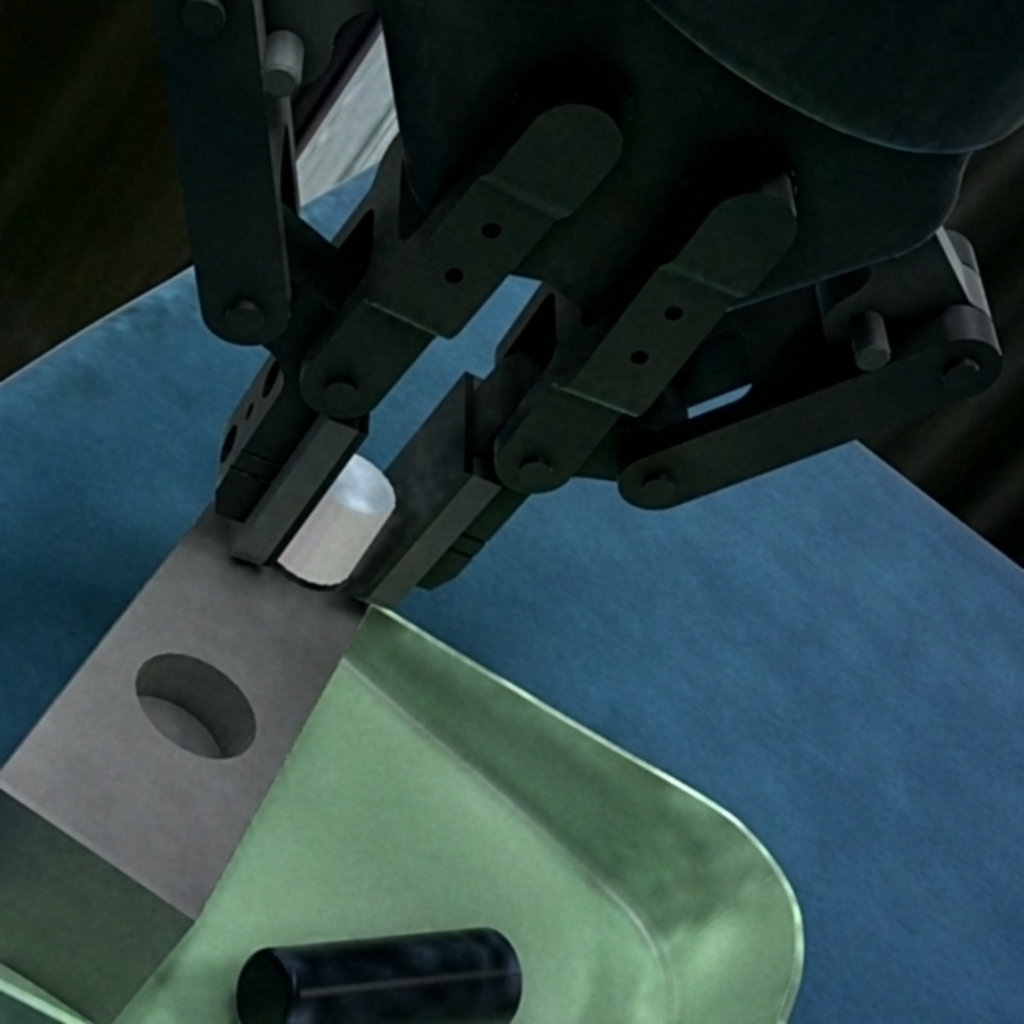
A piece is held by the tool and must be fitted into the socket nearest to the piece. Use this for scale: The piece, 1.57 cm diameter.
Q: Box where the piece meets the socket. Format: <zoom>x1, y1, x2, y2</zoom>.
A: <zoom>180, 430, 420, 670</zoom>
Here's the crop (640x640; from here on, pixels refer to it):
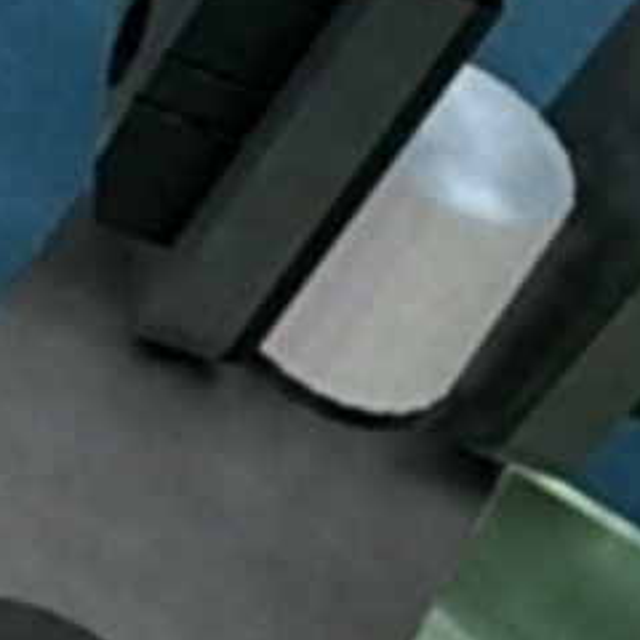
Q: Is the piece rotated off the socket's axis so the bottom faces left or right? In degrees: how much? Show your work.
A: Bottom at [339, 321]
10 mm back along its center line: [414, 207]
If it were straight, that would be at [423, 210]
The difference has a component of 8.9 px left
At about 16.55 px/mm, that's 8.9 / 16.55 = 0.5 mm
Its top leans asin(0.5 / 10) = 3° that way, so its bottom points right
Answer: 3 degrees right
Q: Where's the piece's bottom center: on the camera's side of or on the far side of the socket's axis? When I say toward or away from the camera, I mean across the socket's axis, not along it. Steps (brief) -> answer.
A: Bottom at [339, 321], socket at [321, 315]
Gap along the axis ≈ 2.1 mm
Pushed straight in, it lands at [322, 344]
Its miss has a component of 23.3 px towards the camera
Scale that way ≈ 8.88 px/mm
Offset = 23.3 / 8.88 = 2.6 mm
Answer: camera's side
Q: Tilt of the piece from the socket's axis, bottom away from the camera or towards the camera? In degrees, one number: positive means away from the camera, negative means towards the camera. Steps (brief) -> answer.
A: Bottom at [339, 321]
10 mm back along its center line: [414, 207]
If it were straight, that would be at [423, 210]
The difference has a component of 2.2 px towards the camera
At about 8.63 px/mm, that's 2.2 / 8.63 = 0.3 mm
Its top leans asin(0.3 / 10) = 2° that way, so its bottom points away from the camera
Answer: +2
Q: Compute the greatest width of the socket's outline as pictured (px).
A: 313
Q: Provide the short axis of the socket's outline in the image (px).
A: 171
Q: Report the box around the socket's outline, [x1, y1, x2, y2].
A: [182, 200, 455, 432]
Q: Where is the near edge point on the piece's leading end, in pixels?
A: [294, 381]
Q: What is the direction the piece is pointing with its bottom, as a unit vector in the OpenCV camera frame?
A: [-0.51, 0.70, 0.50]
